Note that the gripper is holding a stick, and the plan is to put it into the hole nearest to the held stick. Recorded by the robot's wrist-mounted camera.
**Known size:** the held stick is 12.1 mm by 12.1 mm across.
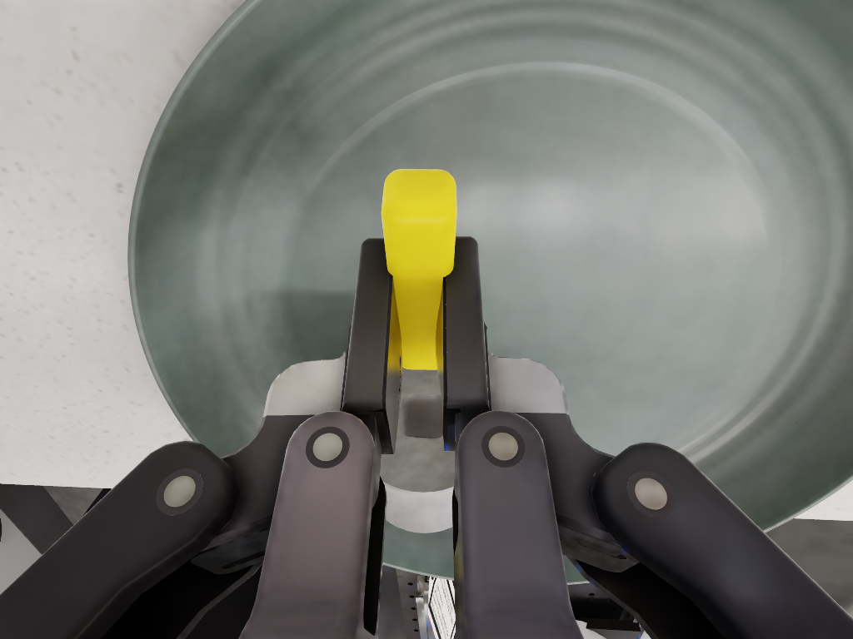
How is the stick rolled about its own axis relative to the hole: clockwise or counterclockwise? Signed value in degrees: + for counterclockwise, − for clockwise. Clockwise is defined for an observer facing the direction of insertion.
3
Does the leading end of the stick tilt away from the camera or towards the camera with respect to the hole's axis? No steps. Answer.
Away
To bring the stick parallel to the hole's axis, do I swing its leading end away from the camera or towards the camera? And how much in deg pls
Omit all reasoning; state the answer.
Towards, 4 deg
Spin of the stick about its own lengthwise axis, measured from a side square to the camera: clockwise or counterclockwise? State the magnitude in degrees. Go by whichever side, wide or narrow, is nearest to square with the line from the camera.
Clockwise, 2 deg
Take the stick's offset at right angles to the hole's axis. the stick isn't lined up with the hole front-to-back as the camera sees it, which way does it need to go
forward, toward the camera
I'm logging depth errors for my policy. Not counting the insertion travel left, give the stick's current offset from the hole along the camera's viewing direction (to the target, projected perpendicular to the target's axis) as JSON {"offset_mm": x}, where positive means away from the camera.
{"offset_mm": 3}
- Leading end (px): x=422, y=352
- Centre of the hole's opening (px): x=423, y=415
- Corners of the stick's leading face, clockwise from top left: x=401, y=333, x=445, y=333, x=445, y=372, x=399, y=372
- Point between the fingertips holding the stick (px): x=421, y=270
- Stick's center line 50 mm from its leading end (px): x=419, y=199
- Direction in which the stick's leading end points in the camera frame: [0.00, 0.56, 0.83]
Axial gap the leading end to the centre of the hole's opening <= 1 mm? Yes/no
No
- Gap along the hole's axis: 30 mm
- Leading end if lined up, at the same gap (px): x=423, y=360
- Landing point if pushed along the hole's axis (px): x=423, y=407
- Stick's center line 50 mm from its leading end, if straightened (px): x=420, y=186
